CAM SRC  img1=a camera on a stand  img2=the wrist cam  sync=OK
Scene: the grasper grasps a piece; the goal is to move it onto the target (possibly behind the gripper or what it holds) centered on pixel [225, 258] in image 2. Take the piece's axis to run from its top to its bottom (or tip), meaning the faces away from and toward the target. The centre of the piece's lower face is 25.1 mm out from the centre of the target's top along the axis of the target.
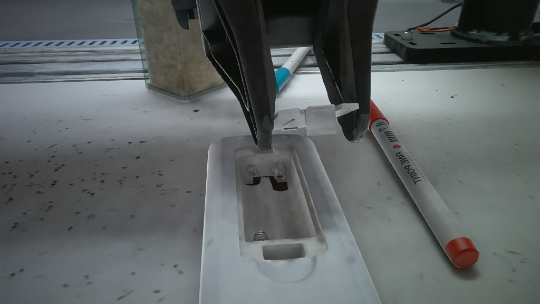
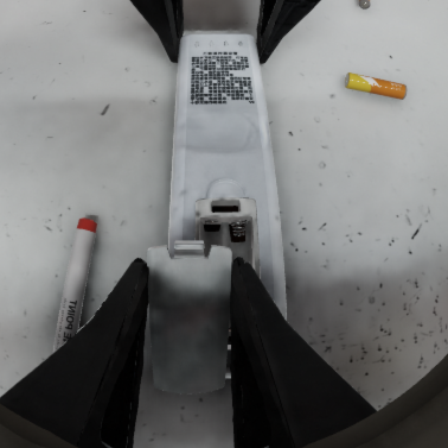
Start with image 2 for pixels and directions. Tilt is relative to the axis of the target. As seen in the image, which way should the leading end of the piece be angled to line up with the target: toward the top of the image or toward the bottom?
bottom
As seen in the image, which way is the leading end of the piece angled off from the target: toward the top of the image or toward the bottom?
top
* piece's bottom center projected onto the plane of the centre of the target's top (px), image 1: [316, 201]
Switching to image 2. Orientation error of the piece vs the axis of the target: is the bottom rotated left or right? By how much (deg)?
2.1° left
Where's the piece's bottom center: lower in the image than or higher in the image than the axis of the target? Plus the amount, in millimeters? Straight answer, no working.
1.9 mm higher
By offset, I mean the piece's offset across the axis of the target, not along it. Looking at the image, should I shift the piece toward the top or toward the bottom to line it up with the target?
Shift it toward the bottom of the image.
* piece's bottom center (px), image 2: [189, 242]
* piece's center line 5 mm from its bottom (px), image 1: [320, 118]
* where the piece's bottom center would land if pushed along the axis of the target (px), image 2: [190, 254]
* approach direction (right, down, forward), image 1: [-0.01, 0.87, 0.49]
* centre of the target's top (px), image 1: [276, 201]
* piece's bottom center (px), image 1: [321, 135]
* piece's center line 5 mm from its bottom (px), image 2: [189, 247]
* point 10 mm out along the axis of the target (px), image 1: [276, 176]
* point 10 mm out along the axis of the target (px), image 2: [227, 254]
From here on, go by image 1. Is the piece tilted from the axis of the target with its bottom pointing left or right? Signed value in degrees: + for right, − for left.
8.6
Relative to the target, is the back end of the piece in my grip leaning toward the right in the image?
No
